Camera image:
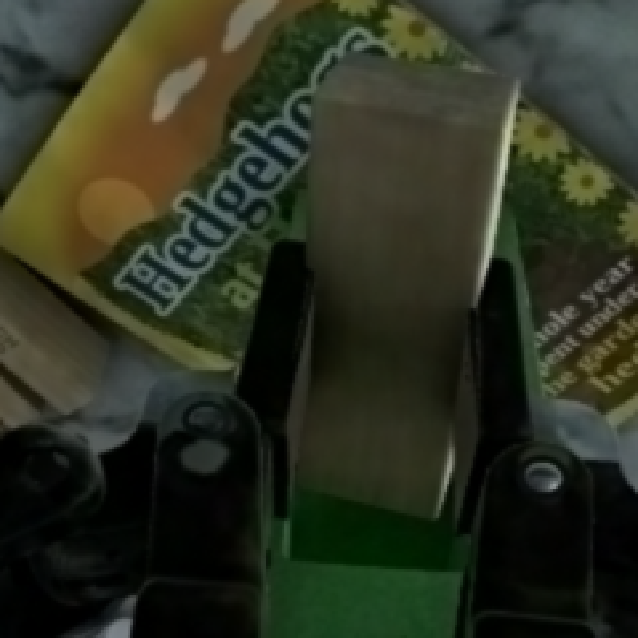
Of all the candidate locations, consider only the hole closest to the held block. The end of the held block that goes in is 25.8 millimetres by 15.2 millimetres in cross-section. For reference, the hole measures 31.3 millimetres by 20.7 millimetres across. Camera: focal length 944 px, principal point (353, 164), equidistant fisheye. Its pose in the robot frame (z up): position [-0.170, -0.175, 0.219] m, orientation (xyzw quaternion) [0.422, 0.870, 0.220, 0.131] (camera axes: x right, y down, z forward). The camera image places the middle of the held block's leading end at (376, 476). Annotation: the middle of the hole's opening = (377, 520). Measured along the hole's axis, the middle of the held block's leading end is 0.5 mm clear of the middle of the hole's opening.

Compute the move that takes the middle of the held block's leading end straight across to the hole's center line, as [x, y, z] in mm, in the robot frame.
[-0.2, 0.3, 9.6]
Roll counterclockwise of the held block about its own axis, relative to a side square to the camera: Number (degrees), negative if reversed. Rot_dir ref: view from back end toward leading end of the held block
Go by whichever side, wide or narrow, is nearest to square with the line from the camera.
-12
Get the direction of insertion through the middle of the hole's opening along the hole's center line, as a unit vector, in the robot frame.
[0.83, 0.56, 0.00]
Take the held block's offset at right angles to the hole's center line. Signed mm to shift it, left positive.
-1.0 mm
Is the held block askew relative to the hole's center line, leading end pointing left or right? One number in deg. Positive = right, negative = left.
1
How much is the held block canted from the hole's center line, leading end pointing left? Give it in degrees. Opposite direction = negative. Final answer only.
-1
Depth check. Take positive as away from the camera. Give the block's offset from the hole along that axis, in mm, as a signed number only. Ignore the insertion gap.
+9.5
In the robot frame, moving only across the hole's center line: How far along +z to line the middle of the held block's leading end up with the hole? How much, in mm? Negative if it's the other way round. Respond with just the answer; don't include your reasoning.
9.6
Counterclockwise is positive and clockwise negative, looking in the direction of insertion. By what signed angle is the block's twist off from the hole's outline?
-14°
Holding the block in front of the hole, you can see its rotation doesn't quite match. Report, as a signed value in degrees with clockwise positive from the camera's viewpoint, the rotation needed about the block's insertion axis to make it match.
-14 degrees
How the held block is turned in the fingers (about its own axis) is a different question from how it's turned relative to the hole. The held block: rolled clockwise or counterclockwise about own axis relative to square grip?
clockwise
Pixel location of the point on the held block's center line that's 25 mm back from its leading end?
(385, 374)
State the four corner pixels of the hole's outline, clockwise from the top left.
(291, 469), (465, 480), (470, 572), (279, 560)
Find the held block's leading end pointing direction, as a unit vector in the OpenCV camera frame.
[-0.04, 0.87, 0.50]
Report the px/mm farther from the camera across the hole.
4.5
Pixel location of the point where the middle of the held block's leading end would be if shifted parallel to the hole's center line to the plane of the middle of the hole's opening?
(376, 478)
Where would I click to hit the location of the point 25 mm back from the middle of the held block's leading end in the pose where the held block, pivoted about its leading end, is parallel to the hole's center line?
(388, 374)
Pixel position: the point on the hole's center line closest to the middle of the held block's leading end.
(377, 518)
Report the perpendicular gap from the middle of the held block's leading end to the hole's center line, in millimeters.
9.6
